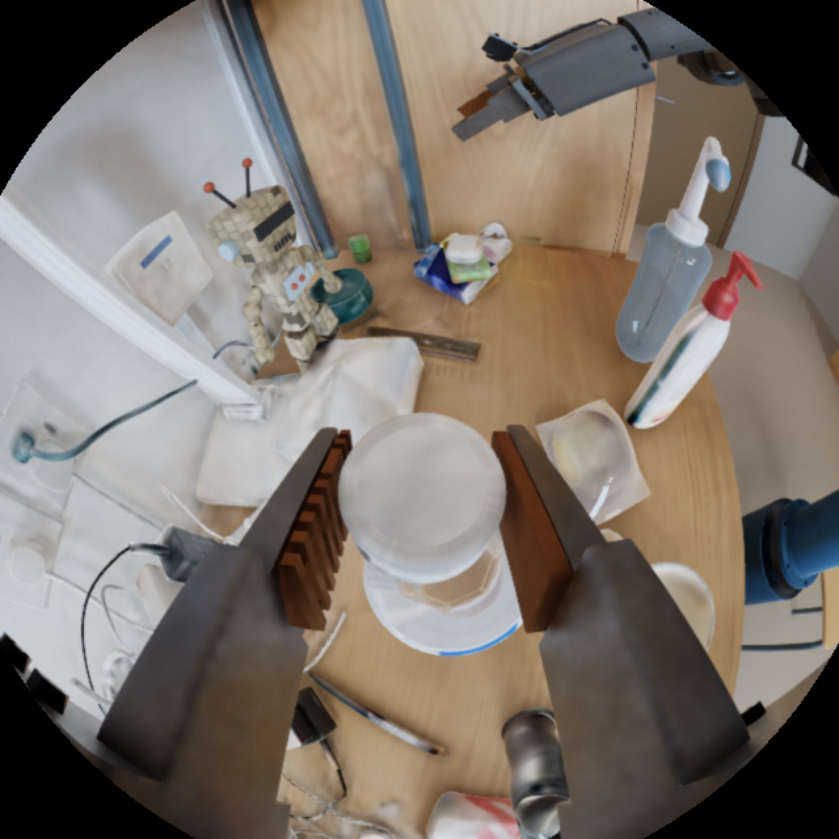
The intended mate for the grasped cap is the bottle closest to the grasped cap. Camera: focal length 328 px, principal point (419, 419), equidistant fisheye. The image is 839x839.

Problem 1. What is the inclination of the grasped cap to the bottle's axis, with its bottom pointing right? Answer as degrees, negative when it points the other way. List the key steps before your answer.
Bottom at (421, 510)
10 mm back along its center line: (422, 495)
If it were straight, that would be at (414, 497)
The difference has a component of 7.9 px right
At about 5.57 px/mm, that's 7.9 / 5.57 = 1.4 mm
Its upper end leans asin(1.4 / 10) = 8° that way, so its bottom points left
=> -8
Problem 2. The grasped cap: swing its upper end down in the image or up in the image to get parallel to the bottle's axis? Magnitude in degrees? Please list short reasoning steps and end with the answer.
Bottom at (421, 510)
10 mm back along its center line: (422, 495)
If it were straight, that would be at (414, 497)
The difference has a component of 1.2 px up in the image
At about 5.35 px/mm, that's 1.2 / 5.35 = 0.2 mm
Its upper end leans asin(0.2 / 10) = 1° that way, so its bottom points down in the image
=> 1° down
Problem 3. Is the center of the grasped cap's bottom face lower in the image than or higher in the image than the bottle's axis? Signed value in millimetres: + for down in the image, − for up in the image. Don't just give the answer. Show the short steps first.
Bottom at (421, 510), bottle at (443, 554)
Gap along the axis ≈ 3.8 mm
Pushed straight on, it lands at (424, 514)
Its miss has a component of 40.4 px up in the image
Scale that way ≈ 4.56 px/mm
Offset = 40.4 / 4.56 = 8.9 mm
=> -8.9
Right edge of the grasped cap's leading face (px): (494, 509)
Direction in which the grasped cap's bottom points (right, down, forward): [0.00, 0.52, 0.86]
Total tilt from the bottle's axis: 8°
